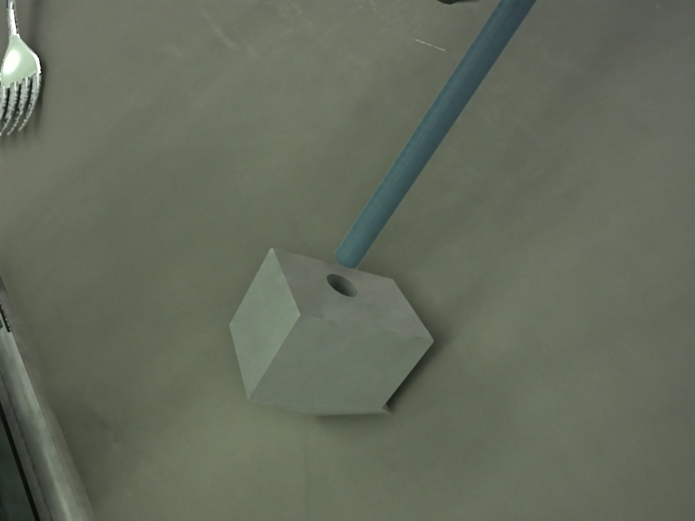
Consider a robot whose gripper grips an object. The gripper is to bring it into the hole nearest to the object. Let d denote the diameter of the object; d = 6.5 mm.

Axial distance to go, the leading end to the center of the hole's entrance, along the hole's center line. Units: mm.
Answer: 6 mm
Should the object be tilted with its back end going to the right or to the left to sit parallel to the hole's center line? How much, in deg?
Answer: left, 1 degree
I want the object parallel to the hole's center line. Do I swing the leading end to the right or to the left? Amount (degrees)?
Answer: right, 1 degree
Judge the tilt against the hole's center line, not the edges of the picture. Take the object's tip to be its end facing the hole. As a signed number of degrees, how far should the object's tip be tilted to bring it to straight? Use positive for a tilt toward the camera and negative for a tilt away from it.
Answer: -3°
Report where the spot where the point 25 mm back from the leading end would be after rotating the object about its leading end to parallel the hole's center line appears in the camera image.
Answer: (397,177)
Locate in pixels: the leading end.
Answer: (344,263)
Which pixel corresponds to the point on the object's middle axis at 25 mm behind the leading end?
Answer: (400,178)
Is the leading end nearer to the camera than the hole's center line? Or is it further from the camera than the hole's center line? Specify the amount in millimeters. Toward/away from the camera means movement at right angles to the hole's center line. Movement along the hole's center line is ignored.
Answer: nearer, 1 mm
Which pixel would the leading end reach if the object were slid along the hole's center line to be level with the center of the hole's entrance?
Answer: (332,281)
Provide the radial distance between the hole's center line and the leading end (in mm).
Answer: 3 mm
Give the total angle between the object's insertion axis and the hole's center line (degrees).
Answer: 4 degrees
